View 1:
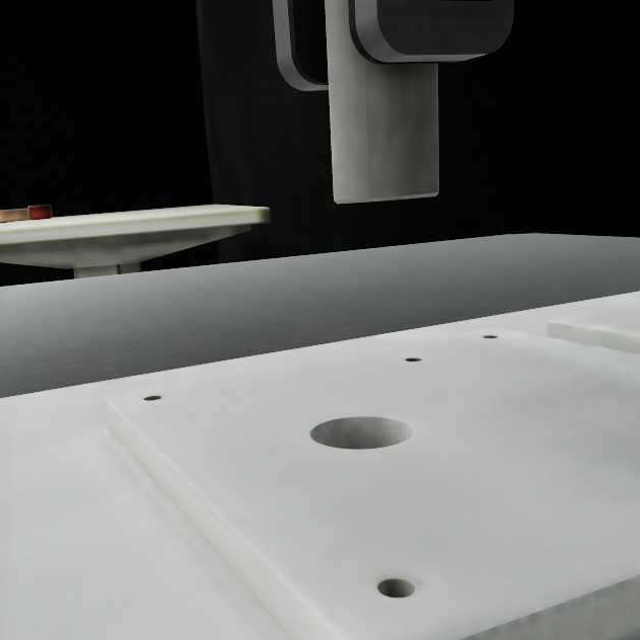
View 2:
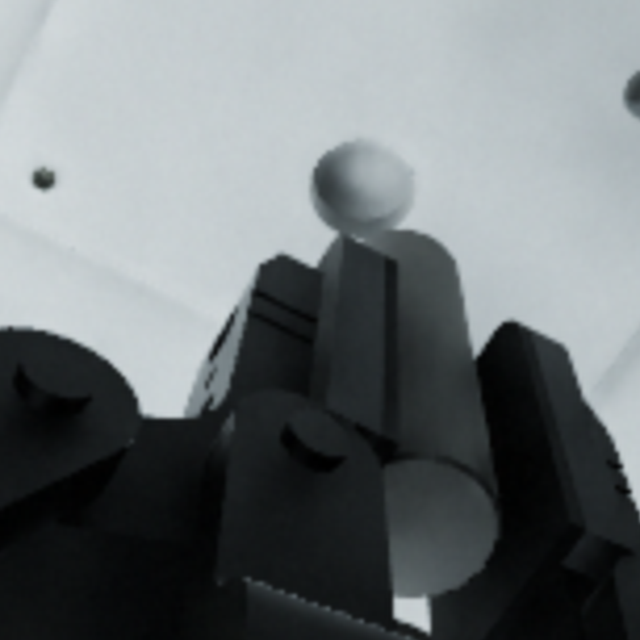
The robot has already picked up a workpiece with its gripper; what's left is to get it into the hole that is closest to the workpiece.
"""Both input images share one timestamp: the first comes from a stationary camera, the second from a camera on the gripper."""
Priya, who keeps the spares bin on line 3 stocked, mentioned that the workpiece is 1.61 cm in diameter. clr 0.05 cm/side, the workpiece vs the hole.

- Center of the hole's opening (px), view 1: (361, 431)
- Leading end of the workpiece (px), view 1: (385, 199)
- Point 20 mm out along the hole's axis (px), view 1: (356, 315)
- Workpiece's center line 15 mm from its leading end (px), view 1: (382, 97)
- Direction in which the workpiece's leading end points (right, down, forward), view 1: [0.08, 0.97, 0.25]
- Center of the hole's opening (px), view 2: (363, 190)
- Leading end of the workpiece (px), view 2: (398, 283)
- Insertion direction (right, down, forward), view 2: [-0.06, -0.36, 0.93]
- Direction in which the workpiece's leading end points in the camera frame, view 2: [-0.06, -0.36, 0.93]
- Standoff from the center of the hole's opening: 37.9 mm
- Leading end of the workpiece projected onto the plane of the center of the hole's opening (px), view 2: (392, 177)
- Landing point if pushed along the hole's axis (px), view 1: (392, 430)
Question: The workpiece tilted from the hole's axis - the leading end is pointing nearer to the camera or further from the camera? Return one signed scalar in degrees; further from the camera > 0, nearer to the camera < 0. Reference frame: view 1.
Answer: 0
